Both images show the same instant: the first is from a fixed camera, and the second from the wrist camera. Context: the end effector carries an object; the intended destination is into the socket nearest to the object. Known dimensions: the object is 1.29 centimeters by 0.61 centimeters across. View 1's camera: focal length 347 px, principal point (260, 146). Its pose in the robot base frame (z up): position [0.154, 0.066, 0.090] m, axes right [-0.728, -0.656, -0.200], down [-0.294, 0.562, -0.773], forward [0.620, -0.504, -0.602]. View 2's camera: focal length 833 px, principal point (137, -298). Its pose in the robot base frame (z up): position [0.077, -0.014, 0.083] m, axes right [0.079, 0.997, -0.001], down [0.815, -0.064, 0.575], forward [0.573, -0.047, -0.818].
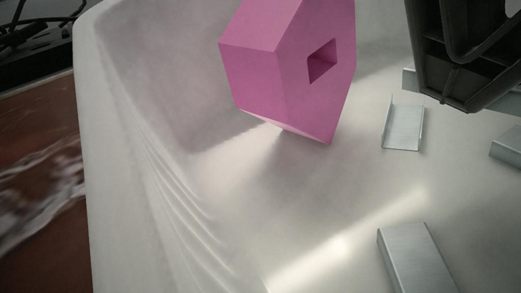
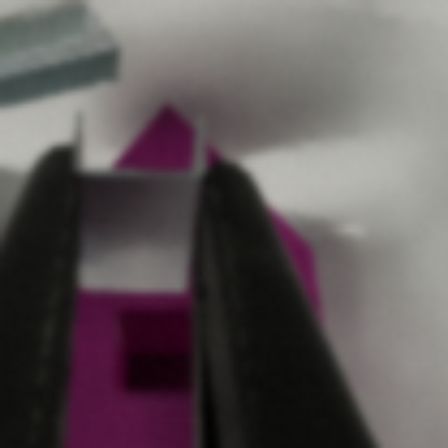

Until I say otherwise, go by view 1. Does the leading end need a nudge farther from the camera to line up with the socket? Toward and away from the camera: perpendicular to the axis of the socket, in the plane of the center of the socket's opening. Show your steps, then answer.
View 1: leading end at (414, 69), socket at (322, 60)
View 2: leading end at (134, 261), socket at (173, 348)
Let g be the gap along the axis, d the offset away from view 1's camera, and s the offset downward in view 1
s ≈ -1.7 mm
In view 1 it looks 25.6 mm out along the axis: 0.84 g + 0.54 d = 25.6
In view 2 it looks -3.1 mm across the axis (right is positive): -0.79 d + 0.62 s = -3.1
Solving: g = 28.8 mm, d = 2.6 mm
Answer: no
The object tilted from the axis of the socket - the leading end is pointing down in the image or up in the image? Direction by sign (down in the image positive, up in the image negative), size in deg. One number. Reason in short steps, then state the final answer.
Leading end at (414, 69)
20 mm back along its center line: (494, 84)
If it were straight, that would be at (496, 82)
The difference has a component of 2.7 px down in the image
At about 4.34 px/mm, that's 2.7 / 4.34 = 0.6 mm
Its rear end leans asin(0.6 / 20) = 2° that way, so its leading end points up in the image
Answer: -2
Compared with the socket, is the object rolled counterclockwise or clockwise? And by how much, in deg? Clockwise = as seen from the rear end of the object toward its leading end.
clockwise, 1 deg
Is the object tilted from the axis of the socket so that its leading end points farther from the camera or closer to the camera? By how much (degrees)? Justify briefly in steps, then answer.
If it were straight, the object would be seen about 71° from end-on
It's seen about 66° from end-on
Its rear end leans 71 - 66 = 5° closer to the camera, so its leading end points farther from the camera
Answer: farther, 5 deg
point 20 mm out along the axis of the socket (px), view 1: (380, 69)
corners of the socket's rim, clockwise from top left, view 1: (306, 57), (335, 36), (337, 62), (309, 84)
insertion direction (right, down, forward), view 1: [-0.73, -0.29, 0.62]
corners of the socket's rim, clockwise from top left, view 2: (116, 309), (229, 307), (234, 389), (114, 391)
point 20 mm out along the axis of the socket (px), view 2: (164, 289)
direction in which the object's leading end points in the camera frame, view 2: [-0.02, 0.81, 0.59]
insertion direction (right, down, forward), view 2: [0.08, 0.82, 0.57]
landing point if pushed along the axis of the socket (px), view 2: (151, 350)
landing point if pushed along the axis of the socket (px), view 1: (328, 55)
